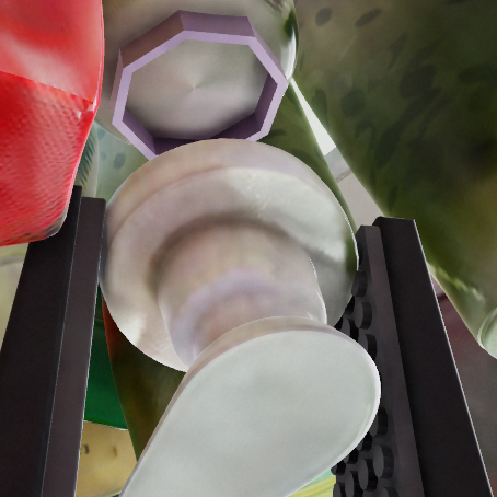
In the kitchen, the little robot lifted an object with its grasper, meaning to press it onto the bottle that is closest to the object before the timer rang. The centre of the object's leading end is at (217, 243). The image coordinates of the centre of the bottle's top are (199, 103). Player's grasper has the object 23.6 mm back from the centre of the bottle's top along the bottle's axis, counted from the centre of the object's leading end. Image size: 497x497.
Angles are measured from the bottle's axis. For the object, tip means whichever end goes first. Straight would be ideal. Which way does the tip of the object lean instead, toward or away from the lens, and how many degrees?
Away from the lens, 14°
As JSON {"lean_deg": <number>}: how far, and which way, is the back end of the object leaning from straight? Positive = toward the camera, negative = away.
{"lean_deg": 14}
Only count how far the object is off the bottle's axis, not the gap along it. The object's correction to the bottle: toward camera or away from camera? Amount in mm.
Toward camera, 3.1 mm.
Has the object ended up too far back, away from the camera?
Yes
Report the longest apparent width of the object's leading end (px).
244 px
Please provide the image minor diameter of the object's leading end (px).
198 px
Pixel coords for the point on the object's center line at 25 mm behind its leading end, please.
(255, 395)
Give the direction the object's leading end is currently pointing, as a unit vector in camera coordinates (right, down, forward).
[-0.07, -0.47, 0.88]
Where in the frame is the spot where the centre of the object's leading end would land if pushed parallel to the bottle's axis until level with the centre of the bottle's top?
(189, 122)
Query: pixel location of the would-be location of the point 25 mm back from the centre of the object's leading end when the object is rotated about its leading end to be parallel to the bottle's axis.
(262, 431)
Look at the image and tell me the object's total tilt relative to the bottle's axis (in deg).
14°
